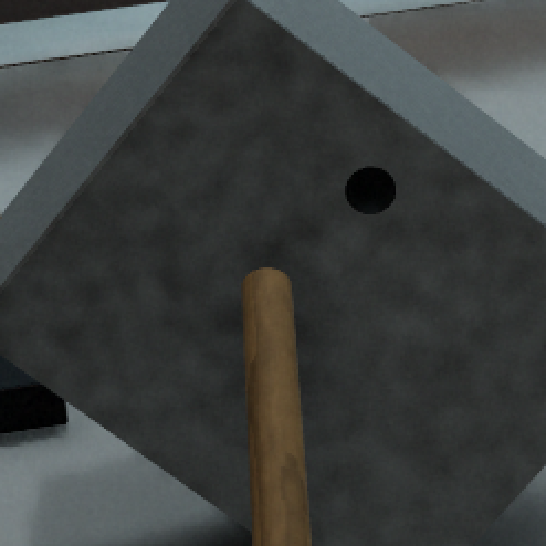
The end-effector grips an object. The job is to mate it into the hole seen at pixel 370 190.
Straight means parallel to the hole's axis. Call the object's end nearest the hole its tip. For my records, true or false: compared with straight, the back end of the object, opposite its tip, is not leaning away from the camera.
False
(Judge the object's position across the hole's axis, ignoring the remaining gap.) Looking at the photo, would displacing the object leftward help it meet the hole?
No
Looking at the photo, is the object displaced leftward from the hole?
Yes
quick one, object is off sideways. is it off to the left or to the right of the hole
to the left
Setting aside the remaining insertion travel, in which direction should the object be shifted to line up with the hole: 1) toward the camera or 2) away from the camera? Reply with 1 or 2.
1
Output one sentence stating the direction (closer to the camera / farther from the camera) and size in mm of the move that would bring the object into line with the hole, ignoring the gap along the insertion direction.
Move it 2 mm closer to the camera.
